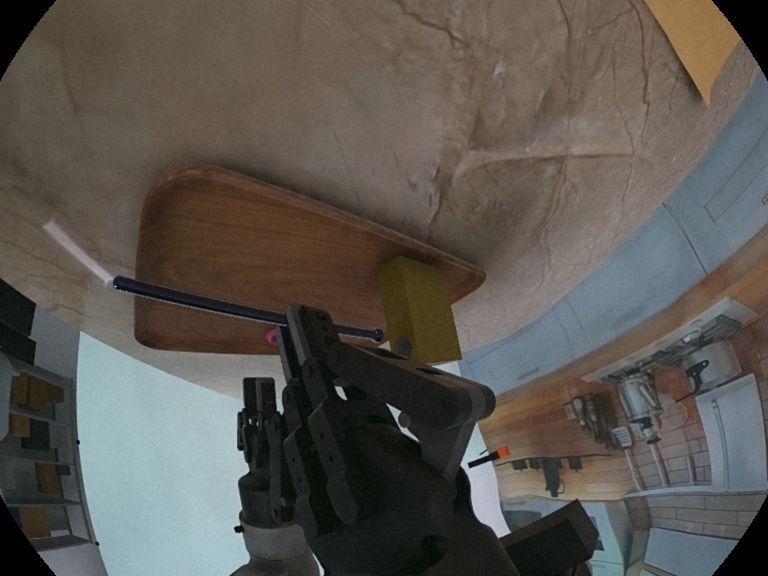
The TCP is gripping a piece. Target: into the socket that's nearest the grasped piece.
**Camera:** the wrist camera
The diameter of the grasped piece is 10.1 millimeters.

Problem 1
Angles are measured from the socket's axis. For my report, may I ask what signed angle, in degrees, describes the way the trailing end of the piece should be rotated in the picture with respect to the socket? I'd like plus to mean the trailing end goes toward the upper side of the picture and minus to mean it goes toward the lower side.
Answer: -5°
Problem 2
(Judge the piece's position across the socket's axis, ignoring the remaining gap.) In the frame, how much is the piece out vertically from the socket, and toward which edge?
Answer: 8.6 mm, toward the top edge
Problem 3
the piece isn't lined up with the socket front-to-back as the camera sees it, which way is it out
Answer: back, away from the camera
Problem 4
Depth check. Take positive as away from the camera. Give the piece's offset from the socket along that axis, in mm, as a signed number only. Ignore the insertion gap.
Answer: +10.2
